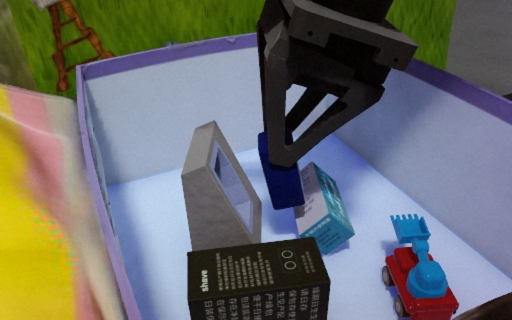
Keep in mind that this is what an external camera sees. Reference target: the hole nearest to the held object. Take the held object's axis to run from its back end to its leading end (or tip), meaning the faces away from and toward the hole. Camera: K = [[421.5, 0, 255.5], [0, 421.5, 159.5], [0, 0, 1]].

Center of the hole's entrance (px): (233,187)
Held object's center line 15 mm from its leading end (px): (286,168)
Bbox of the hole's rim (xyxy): [213, 145, 250, 229]
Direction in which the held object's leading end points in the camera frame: [-0.97, 0.19, 0.11]
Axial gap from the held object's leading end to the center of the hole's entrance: 26.0 mm
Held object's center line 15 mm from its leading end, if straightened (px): (285,164)
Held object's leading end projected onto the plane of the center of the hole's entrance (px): (232,184)
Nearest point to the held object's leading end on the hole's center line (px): (266,174)

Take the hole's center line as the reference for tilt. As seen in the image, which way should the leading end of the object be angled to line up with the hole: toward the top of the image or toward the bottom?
bottom

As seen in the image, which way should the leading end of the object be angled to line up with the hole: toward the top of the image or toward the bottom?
bottom

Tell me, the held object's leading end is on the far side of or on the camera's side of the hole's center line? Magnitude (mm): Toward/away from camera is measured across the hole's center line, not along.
Can't tell exactly from this view: probably between 10.0 mm to the camera's side and 1.0 mm to the far side. I'd look again from closer, or from another side.

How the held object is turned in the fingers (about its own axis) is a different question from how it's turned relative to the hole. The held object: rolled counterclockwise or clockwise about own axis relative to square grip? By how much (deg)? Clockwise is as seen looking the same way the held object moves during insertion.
1° clockwise

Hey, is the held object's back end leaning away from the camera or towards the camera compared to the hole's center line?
Away

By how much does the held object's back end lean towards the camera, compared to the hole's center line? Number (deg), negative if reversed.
-7

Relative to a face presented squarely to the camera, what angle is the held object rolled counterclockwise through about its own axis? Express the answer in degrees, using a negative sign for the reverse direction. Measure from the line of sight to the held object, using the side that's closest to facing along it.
35
